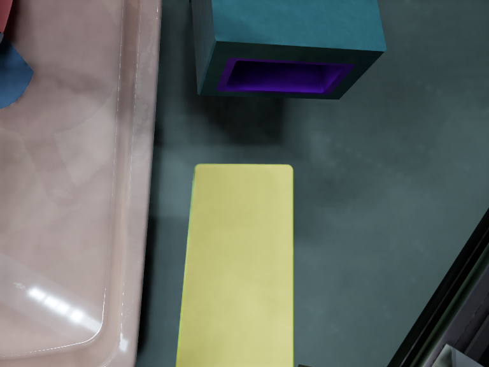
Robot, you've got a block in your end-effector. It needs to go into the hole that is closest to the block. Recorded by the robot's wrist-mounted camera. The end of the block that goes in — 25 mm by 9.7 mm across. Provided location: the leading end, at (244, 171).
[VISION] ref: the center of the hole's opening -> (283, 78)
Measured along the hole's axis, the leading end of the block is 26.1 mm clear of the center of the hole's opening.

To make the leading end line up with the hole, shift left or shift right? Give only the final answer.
right

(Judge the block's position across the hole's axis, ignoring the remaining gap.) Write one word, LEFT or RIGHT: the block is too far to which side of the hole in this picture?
LEFT

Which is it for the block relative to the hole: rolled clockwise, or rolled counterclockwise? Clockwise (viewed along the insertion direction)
counterclockwise

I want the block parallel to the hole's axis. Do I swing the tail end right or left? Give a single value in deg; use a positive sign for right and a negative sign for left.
6.8

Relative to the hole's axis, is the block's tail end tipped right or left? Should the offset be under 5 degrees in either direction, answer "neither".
left

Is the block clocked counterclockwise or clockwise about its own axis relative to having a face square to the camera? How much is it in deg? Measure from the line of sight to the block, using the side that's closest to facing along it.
counterclockwise, 4.7 degrees

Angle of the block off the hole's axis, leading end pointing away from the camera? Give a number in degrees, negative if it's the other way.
7.4

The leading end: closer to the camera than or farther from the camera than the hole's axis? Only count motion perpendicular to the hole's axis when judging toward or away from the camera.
closer

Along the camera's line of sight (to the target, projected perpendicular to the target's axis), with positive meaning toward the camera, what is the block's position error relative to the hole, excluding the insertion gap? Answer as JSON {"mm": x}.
{"mm": 1.7}

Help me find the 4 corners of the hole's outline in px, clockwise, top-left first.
(236, 60), (346, 66), (323, 92), (224, 89)

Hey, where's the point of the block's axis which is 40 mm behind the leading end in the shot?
(237, 332)

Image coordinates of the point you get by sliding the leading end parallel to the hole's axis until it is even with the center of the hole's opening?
(235, 81)

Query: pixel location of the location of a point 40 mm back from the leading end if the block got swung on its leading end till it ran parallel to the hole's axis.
(259, 332)

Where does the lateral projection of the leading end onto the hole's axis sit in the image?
(295, 167)

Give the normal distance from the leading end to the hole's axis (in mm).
13.3 mm
